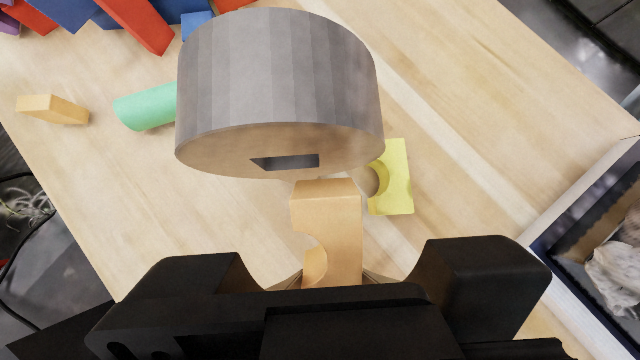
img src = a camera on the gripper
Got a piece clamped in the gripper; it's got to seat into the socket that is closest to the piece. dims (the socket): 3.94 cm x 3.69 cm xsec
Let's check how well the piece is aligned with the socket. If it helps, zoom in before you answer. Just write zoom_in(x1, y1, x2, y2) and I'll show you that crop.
zoom_in(180, 70, 470, 360)
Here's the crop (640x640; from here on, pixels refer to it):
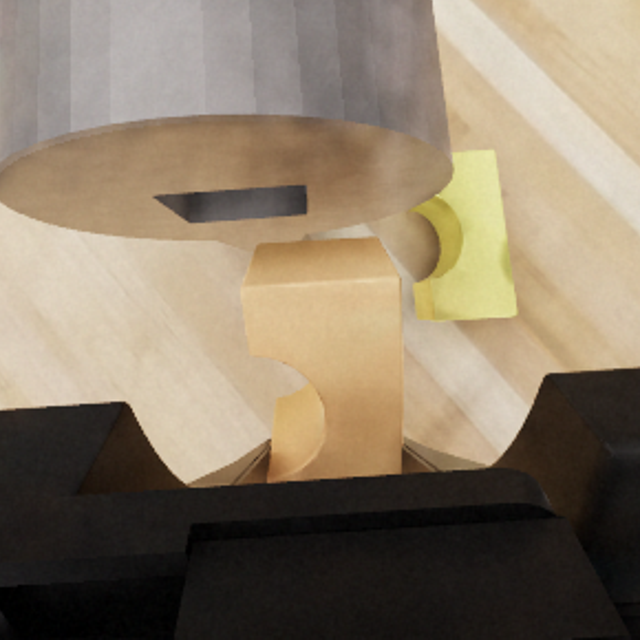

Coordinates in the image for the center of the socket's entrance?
(240, 206)

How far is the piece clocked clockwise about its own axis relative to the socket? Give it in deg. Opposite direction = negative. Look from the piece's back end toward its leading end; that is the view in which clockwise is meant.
-2

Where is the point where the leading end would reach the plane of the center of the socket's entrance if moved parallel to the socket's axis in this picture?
(313, 195)

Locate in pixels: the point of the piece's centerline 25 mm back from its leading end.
(324, 337)

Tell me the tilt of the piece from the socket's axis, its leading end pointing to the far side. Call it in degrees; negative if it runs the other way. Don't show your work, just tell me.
-27

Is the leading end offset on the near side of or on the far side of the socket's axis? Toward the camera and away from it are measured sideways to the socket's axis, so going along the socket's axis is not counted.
near side

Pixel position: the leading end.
(318, 256)

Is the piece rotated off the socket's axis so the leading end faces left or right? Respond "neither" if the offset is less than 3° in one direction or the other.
neither

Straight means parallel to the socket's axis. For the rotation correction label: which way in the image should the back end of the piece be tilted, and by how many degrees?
Left, 2°

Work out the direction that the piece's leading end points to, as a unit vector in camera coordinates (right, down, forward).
[-0.07, -0.94, -0.32]

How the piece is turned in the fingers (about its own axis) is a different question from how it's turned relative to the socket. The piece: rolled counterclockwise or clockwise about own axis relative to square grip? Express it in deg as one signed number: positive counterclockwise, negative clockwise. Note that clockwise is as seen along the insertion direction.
0
